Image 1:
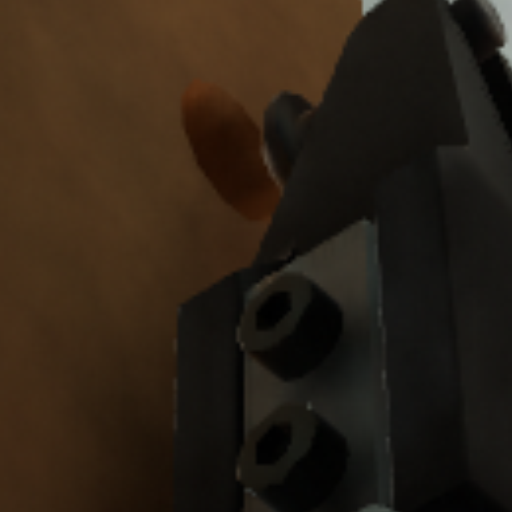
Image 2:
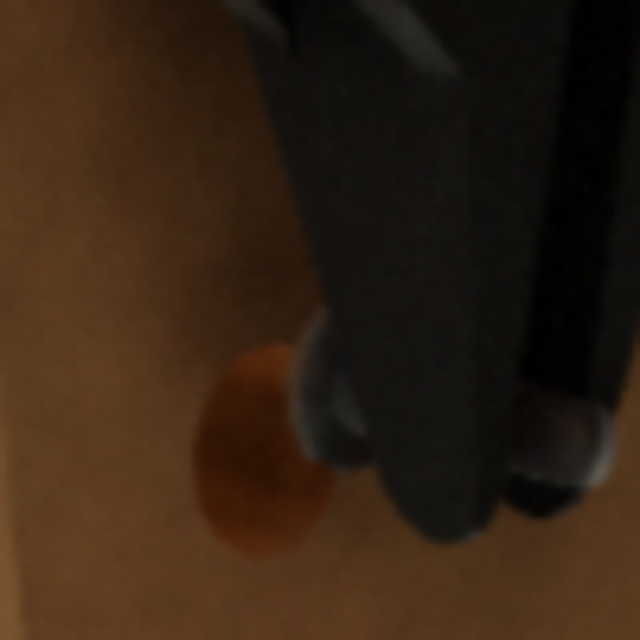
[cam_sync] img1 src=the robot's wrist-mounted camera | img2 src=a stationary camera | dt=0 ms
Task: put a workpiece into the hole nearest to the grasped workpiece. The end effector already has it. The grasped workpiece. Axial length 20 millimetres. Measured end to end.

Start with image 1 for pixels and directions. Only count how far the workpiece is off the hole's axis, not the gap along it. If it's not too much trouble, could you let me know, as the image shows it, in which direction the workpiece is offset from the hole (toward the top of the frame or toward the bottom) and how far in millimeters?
Toward the bottom of the frame, 3.1 mm

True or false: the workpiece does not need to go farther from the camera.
False
